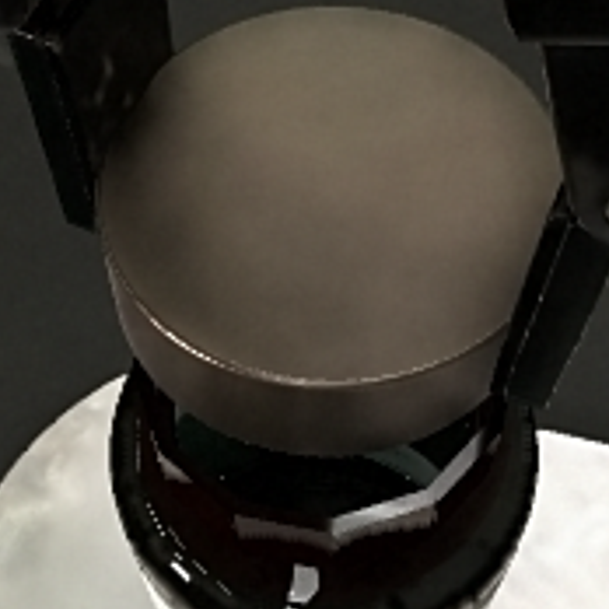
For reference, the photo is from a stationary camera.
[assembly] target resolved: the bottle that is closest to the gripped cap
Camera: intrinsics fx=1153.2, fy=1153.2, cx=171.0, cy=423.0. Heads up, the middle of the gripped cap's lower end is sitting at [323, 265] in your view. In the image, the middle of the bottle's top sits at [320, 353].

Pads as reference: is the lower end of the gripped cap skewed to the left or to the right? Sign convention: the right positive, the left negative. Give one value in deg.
-0.7

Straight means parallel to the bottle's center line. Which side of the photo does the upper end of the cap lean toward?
The right.

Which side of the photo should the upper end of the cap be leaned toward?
The left.

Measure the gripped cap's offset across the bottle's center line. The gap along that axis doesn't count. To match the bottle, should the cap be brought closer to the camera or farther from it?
Closer
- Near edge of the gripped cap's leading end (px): [320, 457]
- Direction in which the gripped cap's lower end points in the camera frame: [0.07, 0.44, 0.90]
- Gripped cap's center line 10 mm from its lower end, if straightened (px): [324, 220]
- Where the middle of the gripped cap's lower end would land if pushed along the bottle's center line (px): [323, 277]
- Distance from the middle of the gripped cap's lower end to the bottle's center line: 11.3 mm
